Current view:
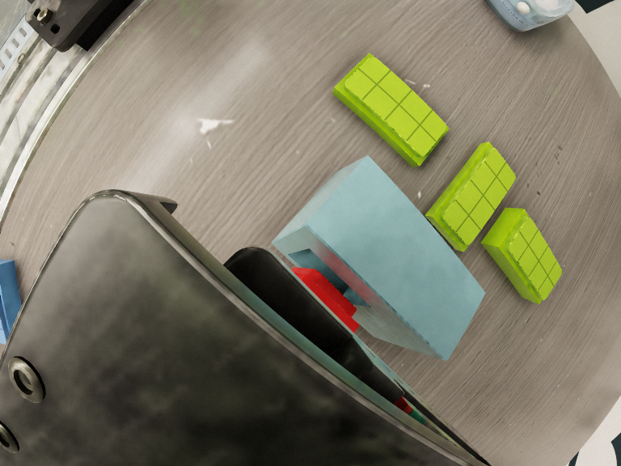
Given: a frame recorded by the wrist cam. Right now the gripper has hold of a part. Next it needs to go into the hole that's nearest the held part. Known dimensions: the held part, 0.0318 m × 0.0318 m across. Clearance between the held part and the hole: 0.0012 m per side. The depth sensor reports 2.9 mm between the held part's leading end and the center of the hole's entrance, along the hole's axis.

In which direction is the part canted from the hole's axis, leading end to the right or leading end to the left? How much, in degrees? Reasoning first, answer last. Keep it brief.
Leading end at (324, 287)
10 mm back along its center line: (309, 305)
If it were straight, that would be at (309, 305)
The difference has a component of 0.3 px to the right
At about 2.36 px/mm, that's 0.3 / 2.36 = 0.1 mm
Its tail end leans asin(0.1 / 10) = 1° that way, so its leading end points to the left
=> 1 degree left
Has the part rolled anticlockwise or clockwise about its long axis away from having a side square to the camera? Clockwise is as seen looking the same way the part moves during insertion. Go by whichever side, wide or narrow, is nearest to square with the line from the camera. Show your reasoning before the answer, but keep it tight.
Across its leading end, its midline runs from (303, 266) to (343, 306)
Square to the camera, that would run from (300, 268) to (348, 306)
So it's rolled about 24° clockwise
=> clockwise
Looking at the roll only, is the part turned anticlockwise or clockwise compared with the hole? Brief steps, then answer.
Across its leading end, its midline runs from (303, 266) to (343, 306)
Matched to the hole, that would run from (301, 266) to (345, 306)
So it's rolled about 7° clockwise
=> clockwise
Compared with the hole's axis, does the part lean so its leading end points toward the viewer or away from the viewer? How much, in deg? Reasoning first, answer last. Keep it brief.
If it were straight, the part would be seen about 79° from end-on
It's seen about 77° from end-on
Its tail end leans 79 - 77 = 2° toward the viewer, so its leading end points away from the viewer
=> 2 degrees away
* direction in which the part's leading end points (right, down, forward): [0.62, -0.71, 0.33]
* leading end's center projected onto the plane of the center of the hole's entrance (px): (328, 282)
